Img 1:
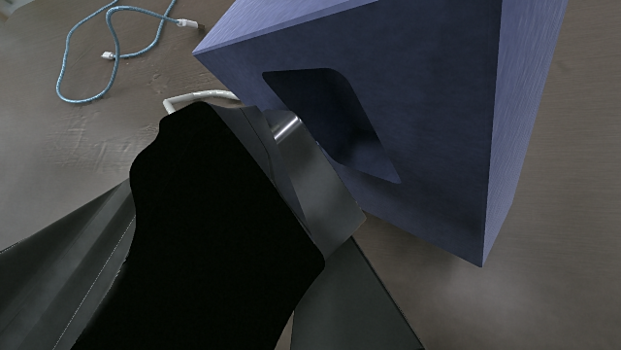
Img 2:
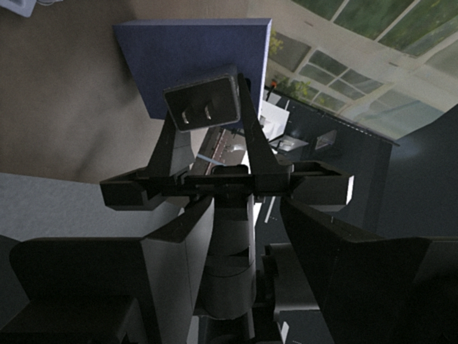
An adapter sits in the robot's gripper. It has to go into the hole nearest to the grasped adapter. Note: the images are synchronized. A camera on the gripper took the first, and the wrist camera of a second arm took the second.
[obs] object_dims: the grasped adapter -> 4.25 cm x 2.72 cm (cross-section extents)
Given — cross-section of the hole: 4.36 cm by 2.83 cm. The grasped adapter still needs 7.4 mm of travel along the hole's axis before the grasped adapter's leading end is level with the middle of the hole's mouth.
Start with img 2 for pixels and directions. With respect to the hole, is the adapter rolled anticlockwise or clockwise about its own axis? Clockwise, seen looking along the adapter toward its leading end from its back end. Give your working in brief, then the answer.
Across its leading end, its midline runs from (209, 68) to (218, 103)
Matched to the hole, that would run from (212, 67) to (214, 103)
So it's rolled about 13° anticlockwise
Answer: Anticlockwise

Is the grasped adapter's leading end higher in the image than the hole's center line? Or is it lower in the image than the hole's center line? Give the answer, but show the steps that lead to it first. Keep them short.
Leading end at (213, 87), hole at (225, 94)
Gap along the axis ≈ 7.4 mm
Pushed straight in, it lands at (216, 83)
Its miss has a component of 9.6 px toward the top of the picture
Scale that way ≈ 1.18 px/mm
Offset = 9.6 / 1.18 = 8.1 mm
Answer: Higher

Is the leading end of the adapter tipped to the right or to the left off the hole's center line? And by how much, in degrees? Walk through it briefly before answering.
Leading end at (213, 87)
50 mm back along its center line: (202, 106)
If it were straight, that would be at (190, 118)
The difference has a component of 13.3 px to the right
At about 1.52 px/mm, that's 13.3 / 1.52 = 8.8 mm
Its back end leans asin(8.8 / 50) = 10° that way, so its leading end points to the left
Answer: Left, 10 degrees

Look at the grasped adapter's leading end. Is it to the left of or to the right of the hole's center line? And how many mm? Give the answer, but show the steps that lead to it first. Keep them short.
Leading end at (213, 87), hole at (225, 94)
Gap along the axis ≈ 7.4 mm
Pushed straight in, it lands at (216, 83)
Its miss has a component of 9.2 px to the left
Scale that way ≈ 1.1 px/mm
Offset = 9.2 / 1.1 = 8.4 mm
Answer: Left, 8.4 mm

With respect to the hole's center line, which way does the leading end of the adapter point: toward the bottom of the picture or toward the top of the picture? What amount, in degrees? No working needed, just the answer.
Down, 10 degrees

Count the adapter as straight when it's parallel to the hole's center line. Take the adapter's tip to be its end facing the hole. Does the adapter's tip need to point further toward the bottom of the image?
No

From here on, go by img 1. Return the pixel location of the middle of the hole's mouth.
(336, 134)

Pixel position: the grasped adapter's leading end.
(316, 163)

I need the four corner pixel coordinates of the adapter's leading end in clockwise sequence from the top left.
(264, 107), (297, 109), (371, 221), (327, 192)

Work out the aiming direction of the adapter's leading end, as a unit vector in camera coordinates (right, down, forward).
[0.72, -0.67, 0.17]

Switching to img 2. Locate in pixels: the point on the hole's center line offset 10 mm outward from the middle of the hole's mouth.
(222, 99)

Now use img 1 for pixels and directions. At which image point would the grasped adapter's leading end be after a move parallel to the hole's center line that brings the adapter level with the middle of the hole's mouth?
(329, 145)
